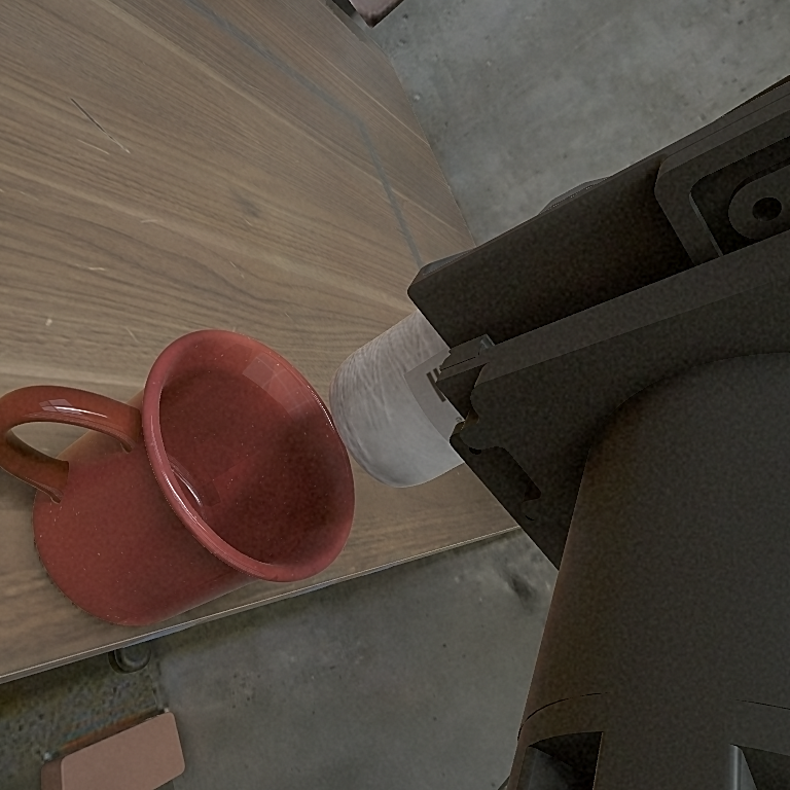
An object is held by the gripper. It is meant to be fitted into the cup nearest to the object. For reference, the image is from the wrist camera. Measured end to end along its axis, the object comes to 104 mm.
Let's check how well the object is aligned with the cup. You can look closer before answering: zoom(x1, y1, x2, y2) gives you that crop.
zoom(50, 160, 490, 600)
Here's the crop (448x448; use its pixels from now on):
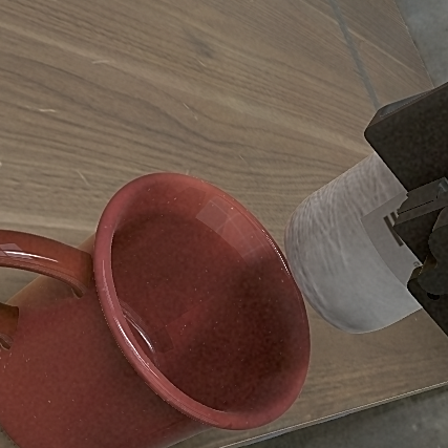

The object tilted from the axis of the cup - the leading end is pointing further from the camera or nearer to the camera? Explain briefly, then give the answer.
If it were straight, the object would be seen about 59° from end-on
It's seen about 63° from end-on
Its rear end leans 63 - 59 = 4° further from the camera, so its leading end points nearer to the camera
Final answer: nearer

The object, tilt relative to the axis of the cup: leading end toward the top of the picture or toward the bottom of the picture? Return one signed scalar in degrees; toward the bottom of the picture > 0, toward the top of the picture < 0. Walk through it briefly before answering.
Leading end at [321, 275]
20 mm back along its center line: [370, 247]
If it were straight, that would be at [369, 249]
The difference has a component of 1.4 px toward the top of the picture
At about 3.11 px/mm, that's 1.4 / 3.11 = 0.5 mm
Its rear end leans asin(0.5 / 20) = 1° that way, so its leading end points toward the bottom of the picture
Final answer: 1

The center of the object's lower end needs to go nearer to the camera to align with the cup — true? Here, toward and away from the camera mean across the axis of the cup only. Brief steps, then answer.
Leading end at [321, 275], cup at [221, 290]
Gap along the axis ≈ 31.6 mm
Pushed straight in, it lands at [254, 312]
Its miss has a component of 18.0 px further from the camera
Scale that way ≈ 1.8 px/mm
Offset = 18.0 / 1.8 = 10.0 mm
Final answer: yes
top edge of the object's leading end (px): [290, 222]
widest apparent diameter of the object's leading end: 125 px
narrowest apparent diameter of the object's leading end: 56 px
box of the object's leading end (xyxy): [280, 221, 359, 332]
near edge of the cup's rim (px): [134, 336]
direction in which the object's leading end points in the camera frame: [-0.79, 0.48, 0.39]
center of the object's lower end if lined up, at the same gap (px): [289, 250]
